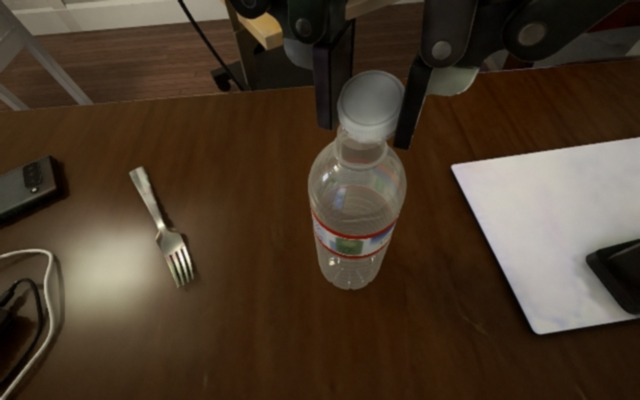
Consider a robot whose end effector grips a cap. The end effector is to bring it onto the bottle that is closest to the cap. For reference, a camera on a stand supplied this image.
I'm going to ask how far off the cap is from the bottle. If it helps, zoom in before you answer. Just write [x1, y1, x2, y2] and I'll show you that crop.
[290, 80, 450, 240]
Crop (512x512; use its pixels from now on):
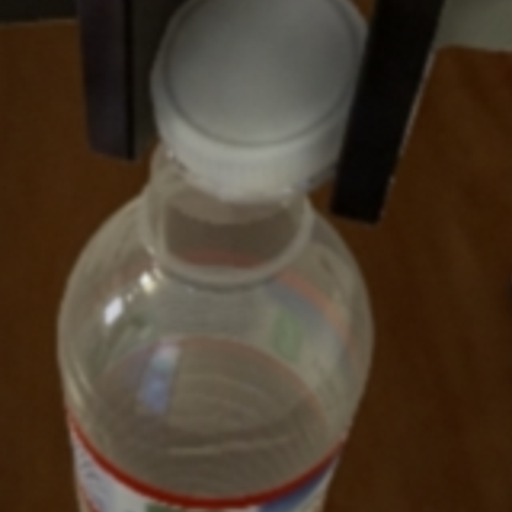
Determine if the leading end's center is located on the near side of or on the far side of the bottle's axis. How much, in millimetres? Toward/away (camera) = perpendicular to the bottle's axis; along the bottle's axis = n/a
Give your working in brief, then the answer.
Leading end at [261, 109], bottle at [228, 165]
Gap along the axis ≈ 17.4 mm
Pushed straight on, it lands at [249, 198]
Its miss has a component of 30.9 px to the near side
Scale that way ≈ 4.67 px/mm
Offset = 30.9 / 4.67 = 6.6 mm
Answer: Near side, 6.6 mm
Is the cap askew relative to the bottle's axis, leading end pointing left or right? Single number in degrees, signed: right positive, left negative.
5
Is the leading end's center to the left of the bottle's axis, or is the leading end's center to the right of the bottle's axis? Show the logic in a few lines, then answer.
Leading end at [261, 109], bottle at [228, 165]
Gap along the axis ≈ 17.4 mm
Pushed straight on, it lands at [249, 198]
Its miss has a component of 24.8 px right
Scale that way ≈ 6.47 px/mm
Offset = 24.8 / 6.47 = 3.8 mm
Answer: Right
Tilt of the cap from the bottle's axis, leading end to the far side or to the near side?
Far side
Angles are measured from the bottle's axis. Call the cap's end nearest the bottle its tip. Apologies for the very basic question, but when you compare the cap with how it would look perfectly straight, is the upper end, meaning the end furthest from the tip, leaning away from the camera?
No
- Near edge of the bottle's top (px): [221, 224]
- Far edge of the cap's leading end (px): [267, 17]
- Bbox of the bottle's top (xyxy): [150, 112, 307, 224]
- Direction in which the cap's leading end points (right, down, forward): [0.19, 0.23, 0.95]
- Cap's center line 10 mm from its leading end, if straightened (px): [269, 47]
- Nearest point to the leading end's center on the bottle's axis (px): [237, 75]
